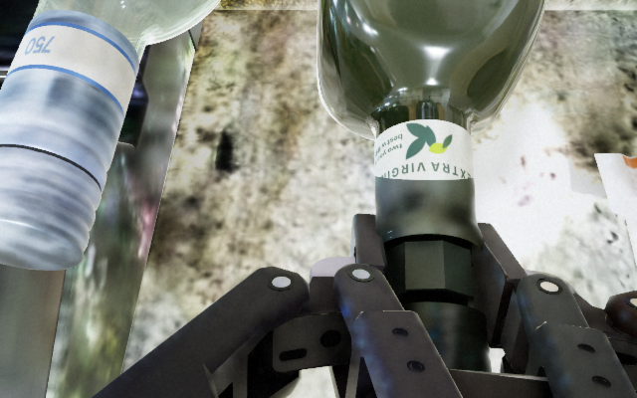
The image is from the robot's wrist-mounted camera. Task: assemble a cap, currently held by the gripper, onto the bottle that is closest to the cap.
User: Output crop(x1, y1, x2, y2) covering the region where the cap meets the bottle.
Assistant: crop(340, 220, 510, 390)
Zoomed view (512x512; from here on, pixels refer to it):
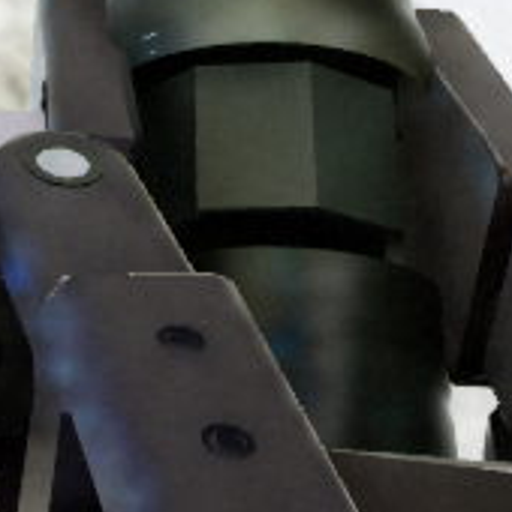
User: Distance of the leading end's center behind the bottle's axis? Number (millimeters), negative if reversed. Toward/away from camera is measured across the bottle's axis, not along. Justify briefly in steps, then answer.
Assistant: Leading end at (265,299), bottle at (265,252)
Gap along the axis ≈ 3.4 mm
Pushed straight on, it lands at (263,263)
Its miss has a component of 10.7 px away from the viewer
Scale that way ≈ 3.42 px/mm
Offset = 10.7 / 3.42 = 3.1 mm
=> 3.1
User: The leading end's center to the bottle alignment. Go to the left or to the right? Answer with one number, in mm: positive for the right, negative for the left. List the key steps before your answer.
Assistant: Leading end at (265,299), bottle at (265,252)
Gap along the axis ≈ 3.4 mm
Pushed straight on, it lands at (263,263)
Its miss has a component of 1.8 px to the left
Scale that way ≈ 11.16 px/mm
Offset = 1.8 / 11.16 = 0.2 mm
=> 0.2
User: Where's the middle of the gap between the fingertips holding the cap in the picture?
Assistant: (236,76)
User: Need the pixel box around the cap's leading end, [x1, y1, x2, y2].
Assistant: [93, 246, 443, 344]
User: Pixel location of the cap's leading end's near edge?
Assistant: (263,245)
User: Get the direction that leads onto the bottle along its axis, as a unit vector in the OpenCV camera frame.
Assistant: [0.06, -0.88, 0.48]
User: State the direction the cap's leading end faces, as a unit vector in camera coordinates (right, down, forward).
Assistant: [0.06, -0.88, 0.48]
